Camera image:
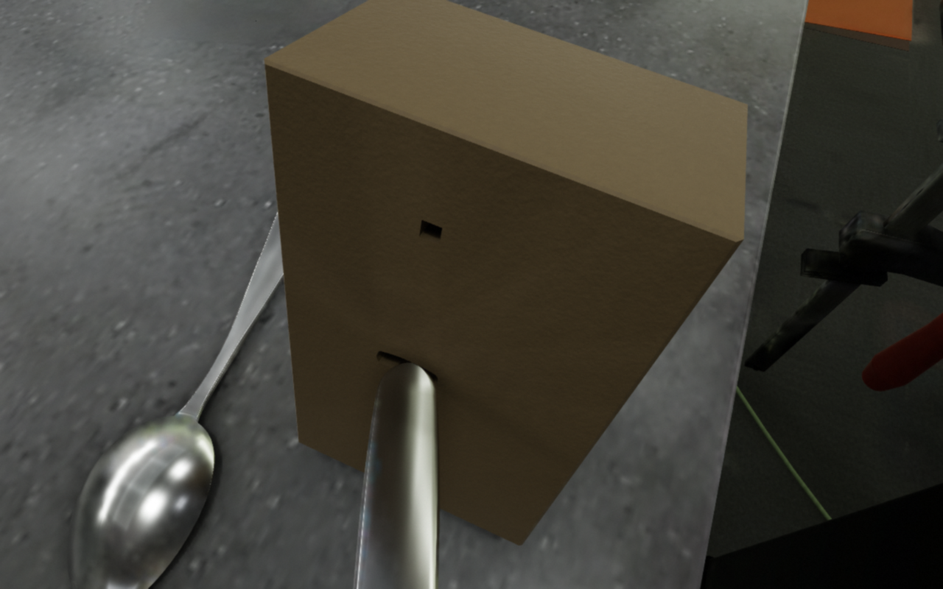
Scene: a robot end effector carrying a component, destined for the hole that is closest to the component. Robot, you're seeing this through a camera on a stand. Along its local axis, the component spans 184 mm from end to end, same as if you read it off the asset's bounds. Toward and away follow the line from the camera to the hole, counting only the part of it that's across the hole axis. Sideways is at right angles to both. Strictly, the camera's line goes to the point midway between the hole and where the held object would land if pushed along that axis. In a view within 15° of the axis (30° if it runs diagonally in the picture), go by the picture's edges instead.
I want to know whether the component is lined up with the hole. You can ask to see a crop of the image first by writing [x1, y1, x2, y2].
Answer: [250, 290, 530, 570]
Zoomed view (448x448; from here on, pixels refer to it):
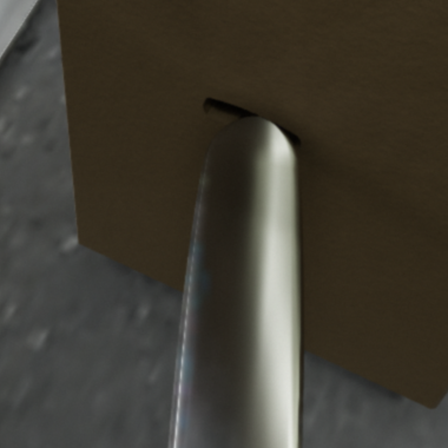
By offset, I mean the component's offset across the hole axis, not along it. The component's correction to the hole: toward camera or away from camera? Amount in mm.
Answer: Away from camera, 2.4 mm.
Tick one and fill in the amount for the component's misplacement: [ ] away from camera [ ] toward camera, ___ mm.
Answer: Toward camera, 2.4 mm
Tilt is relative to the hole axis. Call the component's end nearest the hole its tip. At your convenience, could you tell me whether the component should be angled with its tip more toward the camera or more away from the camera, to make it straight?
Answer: Toward
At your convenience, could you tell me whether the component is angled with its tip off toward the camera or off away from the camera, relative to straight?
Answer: Away
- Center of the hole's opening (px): [252, 124]
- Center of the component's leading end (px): [255, 122]
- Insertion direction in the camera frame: [0.35, -0.64, 0.68]
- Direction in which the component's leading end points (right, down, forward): [-0.05, -0.60, 0.80]
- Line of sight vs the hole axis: 57°
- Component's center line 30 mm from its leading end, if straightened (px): [117, 353]
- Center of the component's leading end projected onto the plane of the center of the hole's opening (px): [259, 115]
